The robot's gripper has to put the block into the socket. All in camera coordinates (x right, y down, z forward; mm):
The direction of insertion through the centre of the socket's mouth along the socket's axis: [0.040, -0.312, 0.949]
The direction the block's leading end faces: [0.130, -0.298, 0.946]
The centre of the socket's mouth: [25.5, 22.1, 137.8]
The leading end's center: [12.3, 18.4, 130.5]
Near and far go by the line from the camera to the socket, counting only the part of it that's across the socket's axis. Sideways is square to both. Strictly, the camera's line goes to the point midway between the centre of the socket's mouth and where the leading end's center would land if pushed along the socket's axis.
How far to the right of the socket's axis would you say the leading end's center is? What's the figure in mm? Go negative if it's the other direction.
-11.4
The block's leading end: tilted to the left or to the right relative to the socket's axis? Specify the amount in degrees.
Right, 5 deg
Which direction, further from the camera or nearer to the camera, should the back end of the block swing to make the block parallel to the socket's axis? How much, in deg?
Further, 2 deg
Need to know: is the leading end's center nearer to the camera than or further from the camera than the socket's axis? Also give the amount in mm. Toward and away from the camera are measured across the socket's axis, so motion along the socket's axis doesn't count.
Nearer, 8.6 mm
